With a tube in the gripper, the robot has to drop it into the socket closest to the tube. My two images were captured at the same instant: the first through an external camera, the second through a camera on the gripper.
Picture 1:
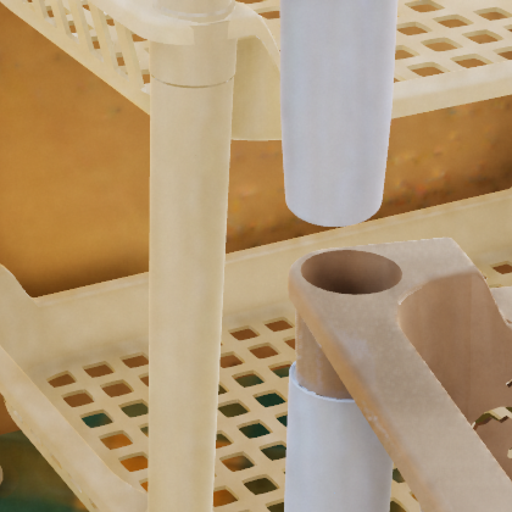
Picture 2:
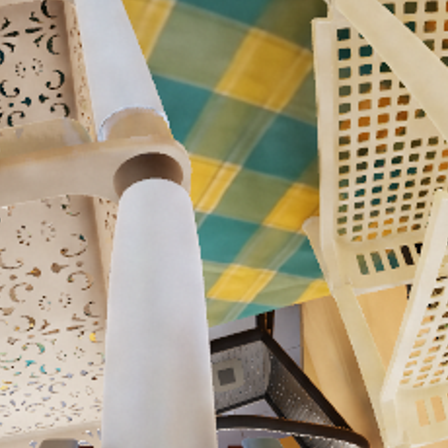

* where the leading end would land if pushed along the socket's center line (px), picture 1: [329, 275]

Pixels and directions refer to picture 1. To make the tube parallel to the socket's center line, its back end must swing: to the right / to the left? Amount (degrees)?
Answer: right, 1°
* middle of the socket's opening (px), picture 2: [148, 179]
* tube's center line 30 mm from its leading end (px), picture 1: [337, 31]
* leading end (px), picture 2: [155, 205]

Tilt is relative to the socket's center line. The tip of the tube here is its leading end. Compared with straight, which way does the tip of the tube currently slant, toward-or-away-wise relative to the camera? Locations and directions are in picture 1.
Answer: Away from the camera

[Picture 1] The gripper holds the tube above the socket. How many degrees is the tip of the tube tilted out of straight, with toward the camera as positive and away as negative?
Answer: -10°
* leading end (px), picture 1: [333, 200]
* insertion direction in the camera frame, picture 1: [-0.02, 0.89, 0.45]
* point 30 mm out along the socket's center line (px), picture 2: [171, 277]

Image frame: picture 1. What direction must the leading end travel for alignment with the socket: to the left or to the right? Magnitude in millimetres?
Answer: right, 3.5 mm

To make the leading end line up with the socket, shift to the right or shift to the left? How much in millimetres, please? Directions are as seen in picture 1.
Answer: right, 3.5 mm
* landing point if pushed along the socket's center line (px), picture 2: [145, 167]

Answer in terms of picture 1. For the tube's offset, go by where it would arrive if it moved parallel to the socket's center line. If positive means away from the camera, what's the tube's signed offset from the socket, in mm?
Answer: -1.7 mm

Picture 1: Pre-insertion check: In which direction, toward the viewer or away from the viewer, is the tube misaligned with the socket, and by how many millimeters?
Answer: Toward the viewer, 1.7 mm
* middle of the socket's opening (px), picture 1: [351, 272]
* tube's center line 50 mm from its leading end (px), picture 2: [158, 418]
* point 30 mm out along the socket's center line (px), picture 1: [362, 96]
